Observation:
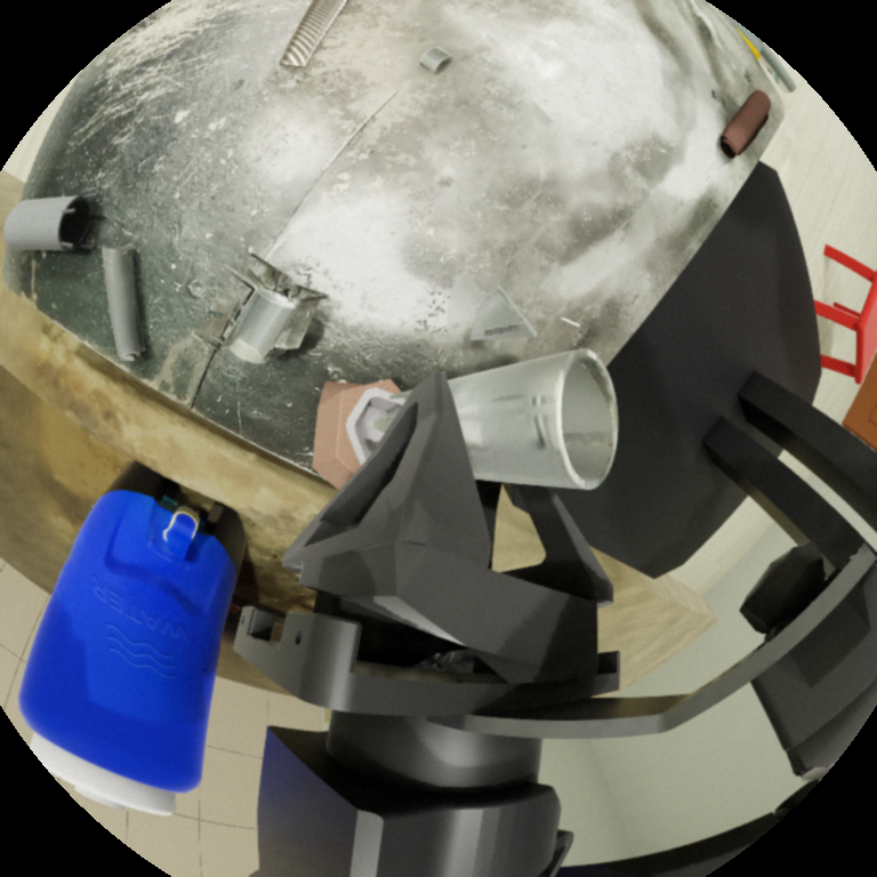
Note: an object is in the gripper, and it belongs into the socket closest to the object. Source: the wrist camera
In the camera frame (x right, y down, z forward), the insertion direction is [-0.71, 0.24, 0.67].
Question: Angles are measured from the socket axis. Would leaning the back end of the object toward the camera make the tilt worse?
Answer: Yes
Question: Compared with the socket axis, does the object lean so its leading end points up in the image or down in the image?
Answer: Up
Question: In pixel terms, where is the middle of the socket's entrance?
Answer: (388, 436)
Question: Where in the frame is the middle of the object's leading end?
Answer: (398, 432)
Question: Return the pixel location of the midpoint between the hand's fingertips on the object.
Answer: (468, 408)
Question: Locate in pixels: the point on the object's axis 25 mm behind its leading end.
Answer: (425, 430)
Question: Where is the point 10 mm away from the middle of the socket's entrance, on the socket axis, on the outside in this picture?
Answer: (400, 431)
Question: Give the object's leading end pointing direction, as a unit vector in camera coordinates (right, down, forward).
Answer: [-0.57, 0.02, 0.82]
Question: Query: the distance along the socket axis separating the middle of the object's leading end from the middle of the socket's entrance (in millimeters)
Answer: 8.1
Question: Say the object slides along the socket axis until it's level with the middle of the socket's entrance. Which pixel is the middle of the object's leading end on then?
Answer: (388, 436)
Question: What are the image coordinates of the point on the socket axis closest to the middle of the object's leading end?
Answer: (397, 432)
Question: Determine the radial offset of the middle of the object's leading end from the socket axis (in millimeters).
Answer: 0.3
